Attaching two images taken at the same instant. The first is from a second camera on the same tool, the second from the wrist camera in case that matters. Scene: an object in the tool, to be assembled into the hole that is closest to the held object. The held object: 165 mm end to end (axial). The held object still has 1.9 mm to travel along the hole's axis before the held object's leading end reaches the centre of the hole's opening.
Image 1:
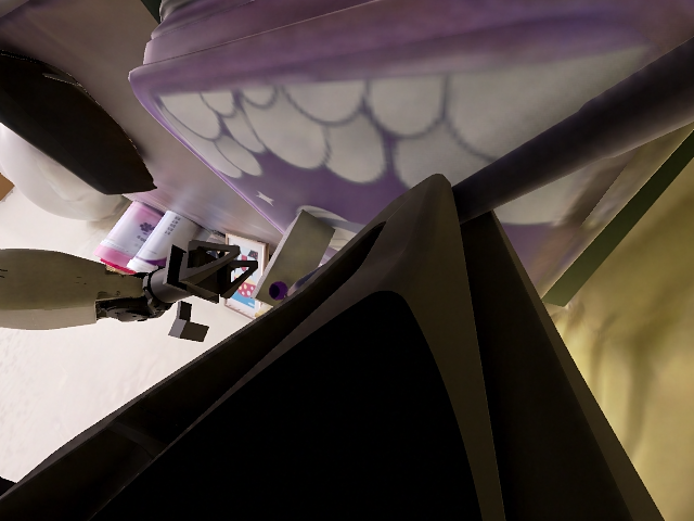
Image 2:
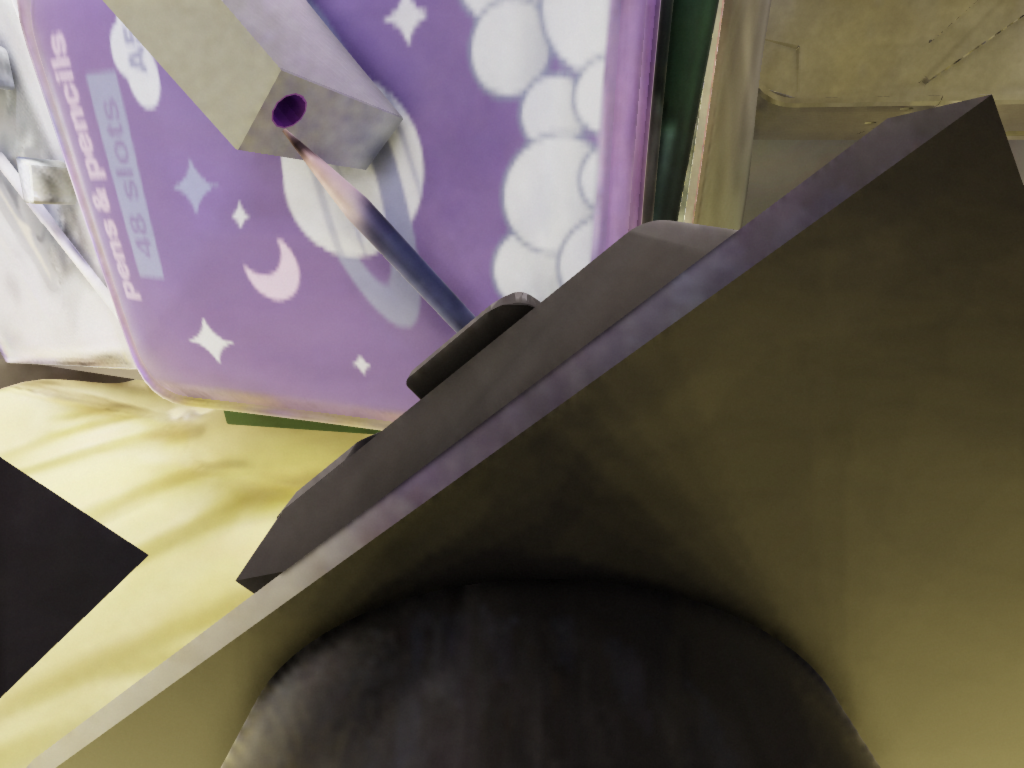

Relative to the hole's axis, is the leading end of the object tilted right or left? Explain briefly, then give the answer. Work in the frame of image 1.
Leading end at [284, 296]
50 mm back along its center line: [337, 268]
If it were straight, that would be at [313, 296]
The difference has a component of 25.4 px right
At about 2.99 px/mm, that's 25.4 / 2.99 = 8.5 mm
Its rear end leans asin(8.5 / 50) = 10° that way, so its leading end points left
Final answer: left
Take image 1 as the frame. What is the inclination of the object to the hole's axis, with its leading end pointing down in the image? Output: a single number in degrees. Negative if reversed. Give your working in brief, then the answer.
Leading end at [284, 296]
50 mm back along its center line: [337, 268]
If it were straight, that would be at [313, 296]
The difference has a component of 29.4 px up in the image
At about 3.15 px/mm, that's 29.4 / 3.15 = 9.3 mm
Its rear end leans asin(9.3 / 50) = 11° that way, so its leading end points down in the image
Final answer: 11
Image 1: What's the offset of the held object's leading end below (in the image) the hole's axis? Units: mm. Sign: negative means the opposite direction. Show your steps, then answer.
Leading end at [284, 296], hole at [278, 290]
Gap along the axis ≈ 1.9 mm
Pushed straight in, it lands at [284, 296]
Its miss has a component of 5.5 px down in the image
Scale that way ≈ 2.07 px/mm
Offset = 5.5 / 2.07 = 2.7 mm
Final answer: 2.7
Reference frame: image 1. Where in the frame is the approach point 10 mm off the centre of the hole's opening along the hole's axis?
[281, 290]
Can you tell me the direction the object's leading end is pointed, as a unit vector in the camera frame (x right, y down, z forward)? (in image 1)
[-0.54, 0.29, 0.79]
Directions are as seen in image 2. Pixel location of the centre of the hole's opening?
[289, 111]
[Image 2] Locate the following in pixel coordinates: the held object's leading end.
[284, 130]
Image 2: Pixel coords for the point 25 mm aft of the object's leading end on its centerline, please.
[366, 218]
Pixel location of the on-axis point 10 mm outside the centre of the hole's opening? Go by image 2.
[320, 146]
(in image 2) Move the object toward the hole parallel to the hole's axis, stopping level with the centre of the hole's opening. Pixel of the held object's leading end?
[278, 123]
